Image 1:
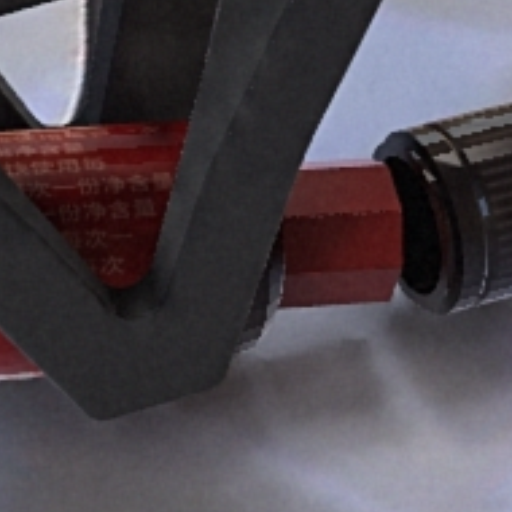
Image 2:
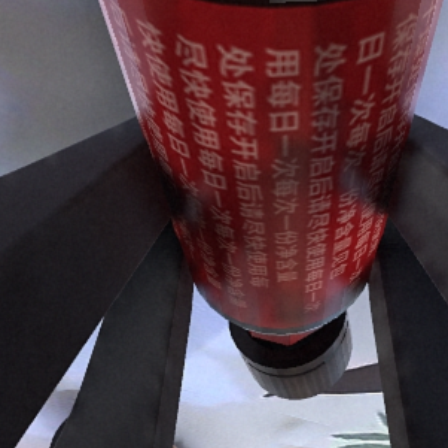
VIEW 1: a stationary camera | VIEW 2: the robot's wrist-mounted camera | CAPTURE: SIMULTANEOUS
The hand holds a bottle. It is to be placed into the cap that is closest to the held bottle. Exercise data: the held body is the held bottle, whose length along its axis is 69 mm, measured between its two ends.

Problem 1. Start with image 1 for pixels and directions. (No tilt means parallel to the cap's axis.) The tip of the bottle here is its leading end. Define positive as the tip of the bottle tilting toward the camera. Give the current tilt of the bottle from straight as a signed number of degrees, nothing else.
3
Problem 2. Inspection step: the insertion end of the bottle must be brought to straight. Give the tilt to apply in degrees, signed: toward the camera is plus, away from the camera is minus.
-3°
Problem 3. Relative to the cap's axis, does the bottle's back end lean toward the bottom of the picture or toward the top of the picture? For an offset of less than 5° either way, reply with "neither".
up
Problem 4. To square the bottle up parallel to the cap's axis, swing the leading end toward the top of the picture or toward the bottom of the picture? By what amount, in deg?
up, 10°
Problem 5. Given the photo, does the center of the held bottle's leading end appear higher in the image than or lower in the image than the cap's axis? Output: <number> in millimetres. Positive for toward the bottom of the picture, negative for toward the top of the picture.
-0.4
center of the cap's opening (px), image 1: (408, 225)
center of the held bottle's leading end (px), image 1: (379, 229)
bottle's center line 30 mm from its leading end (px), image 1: (101, 249)
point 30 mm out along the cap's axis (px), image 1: (144, 294)
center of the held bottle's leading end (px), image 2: (283, 297)
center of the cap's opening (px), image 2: (285, 305)
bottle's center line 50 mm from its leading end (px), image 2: (278, 64)
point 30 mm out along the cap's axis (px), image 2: (247, 190)
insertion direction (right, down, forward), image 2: [0.11, 0.67, 0.74]
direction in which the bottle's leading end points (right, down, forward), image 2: [-0.05, 0.60, 0.80]
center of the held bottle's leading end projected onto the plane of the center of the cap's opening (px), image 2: (286, 307)
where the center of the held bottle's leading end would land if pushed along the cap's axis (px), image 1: (407, 222)
